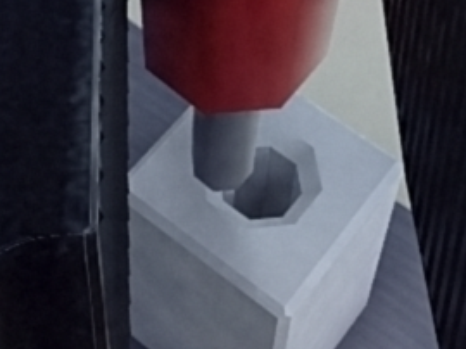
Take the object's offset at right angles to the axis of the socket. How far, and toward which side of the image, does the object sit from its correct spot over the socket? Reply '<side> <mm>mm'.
left 4.3mm
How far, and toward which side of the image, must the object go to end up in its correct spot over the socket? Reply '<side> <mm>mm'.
right 4.3mm
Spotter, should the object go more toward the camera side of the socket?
No
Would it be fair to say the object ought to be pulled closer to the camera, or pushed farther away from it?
pushed
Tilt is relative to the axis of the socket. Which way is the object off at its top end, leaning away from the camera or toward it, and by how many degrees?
Toward the camera, 8°
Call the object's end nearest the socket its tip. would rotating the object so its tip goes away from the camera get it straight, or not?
no
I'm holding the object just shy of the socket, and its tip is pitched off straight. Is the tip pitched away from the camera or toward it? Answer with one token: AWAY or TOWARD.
AWAY
